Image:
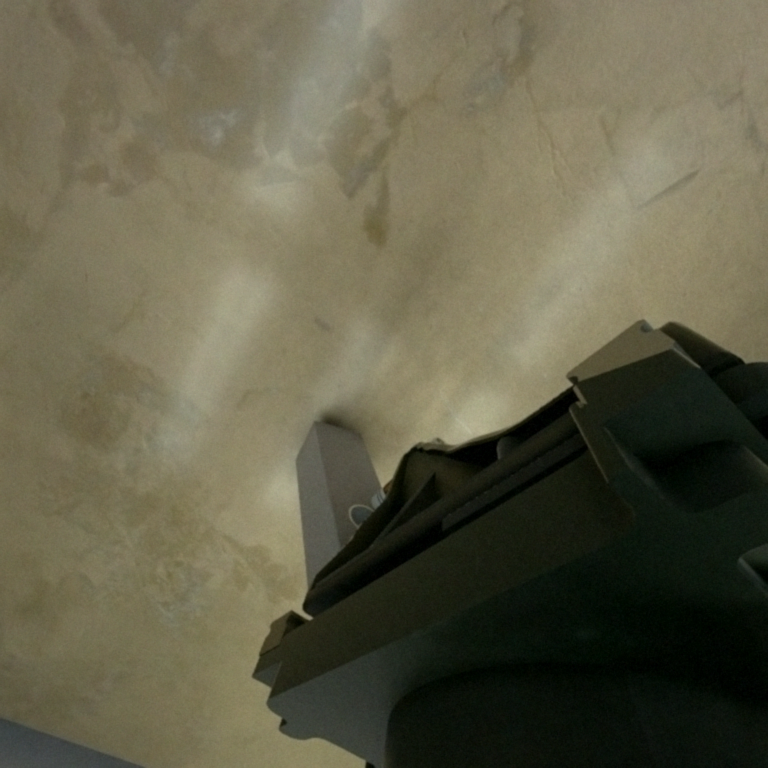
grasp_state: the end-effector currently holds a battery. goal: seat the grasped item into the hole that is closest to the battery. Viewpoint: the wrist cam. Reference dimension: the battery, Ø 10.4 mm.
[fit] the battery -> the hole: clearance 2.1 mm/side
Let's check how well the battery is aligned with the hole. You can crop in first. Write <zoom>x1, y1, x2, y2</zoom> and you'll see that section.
<zoom>320, 470, 420, 570</zoom>
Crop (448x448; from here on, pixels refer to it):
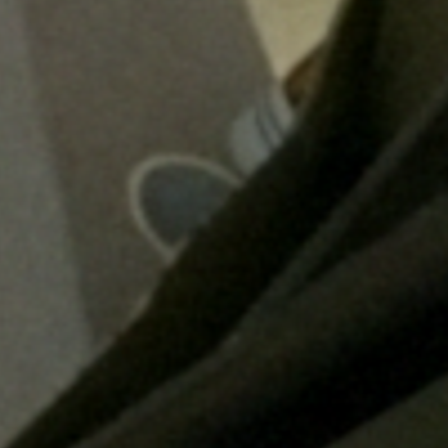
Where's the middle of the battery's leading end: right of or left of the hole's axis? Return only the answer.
Right
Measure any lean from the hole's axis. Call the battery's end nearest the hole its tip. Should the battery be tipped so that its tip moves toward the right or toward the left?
Its tip should move toward the right.
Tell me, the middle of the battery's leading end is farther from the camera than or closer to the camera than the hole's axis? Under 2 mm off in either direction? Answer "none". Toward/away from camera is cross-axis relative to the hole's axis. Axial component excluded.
Farther
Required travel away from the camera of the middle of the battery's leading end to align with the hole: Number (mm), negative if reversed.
-6
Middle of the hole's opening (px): x=204, y=216
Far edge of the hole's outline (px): x=227, y=179
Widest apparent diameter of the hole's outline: 148 px
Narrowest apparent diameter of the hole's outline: 91 px
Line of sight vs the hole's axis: 54°
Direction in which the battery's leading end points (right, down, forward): [-0.65, 0.71, 0.27]
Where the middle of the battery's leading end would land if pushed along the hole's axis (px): x=245, y=199
